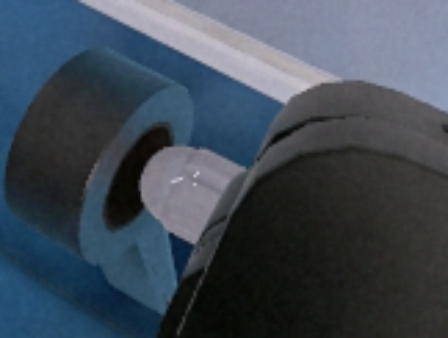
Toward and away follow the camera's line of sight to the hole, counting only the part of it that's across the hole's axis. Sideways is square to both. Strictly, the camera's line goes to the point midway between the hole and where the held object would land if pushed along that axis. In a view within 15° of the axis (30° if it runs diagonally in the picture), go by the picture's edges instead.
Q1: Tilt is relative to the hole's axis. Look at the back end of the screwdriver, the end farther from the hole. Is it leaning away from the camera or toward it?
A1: Away

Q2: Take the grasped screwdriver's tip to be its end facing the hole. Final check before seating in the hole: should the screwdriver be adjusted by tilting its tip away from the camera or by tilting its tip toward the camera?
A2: It should be adjusted by tilting its tip 10° away from the camera.

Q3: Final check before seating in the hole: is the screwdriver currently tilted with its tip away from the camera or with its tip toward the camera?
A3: It is tilted with its tip 10° toward the camera.

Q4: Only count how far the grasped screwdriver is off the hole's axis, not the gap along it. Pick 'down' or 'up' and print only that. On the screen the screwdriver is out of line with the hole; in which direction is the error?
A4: up

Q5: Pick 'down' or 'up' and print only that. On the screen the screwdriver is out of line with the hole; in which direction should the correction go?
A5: down

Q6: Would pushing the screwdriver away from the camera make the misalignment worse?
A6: No

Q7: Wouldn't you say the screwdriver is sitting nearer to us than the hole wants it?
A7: Yes

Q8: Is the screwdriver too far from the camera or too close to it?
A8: Too close to the camera, by 4 mm.
